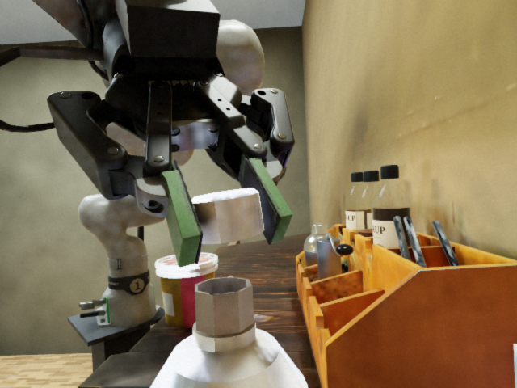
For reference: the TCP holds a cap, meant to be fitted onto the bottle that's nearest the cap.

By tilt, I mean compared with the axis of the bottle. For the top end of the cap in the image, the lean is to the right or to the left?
left
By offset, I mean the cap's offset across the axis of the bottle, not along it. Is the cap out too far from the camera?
Yes
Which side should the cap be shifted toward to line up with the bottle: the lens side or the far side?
the lens side
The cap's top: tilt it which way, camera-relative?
Away from the camera.
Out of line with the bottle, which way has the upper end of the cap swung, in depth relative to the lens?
Toward the lens
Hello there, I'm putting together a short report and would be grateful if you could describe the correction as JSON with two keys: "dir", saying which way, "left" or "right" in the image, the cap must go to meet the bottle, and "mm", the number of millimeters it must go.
{"dir": "left", "mm": 4.4}
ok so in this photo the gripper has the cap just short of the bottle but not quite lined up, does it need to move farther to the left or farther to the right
farther to the left
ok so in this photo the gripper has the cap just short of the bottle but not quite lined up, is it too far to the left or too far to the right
too far to the right
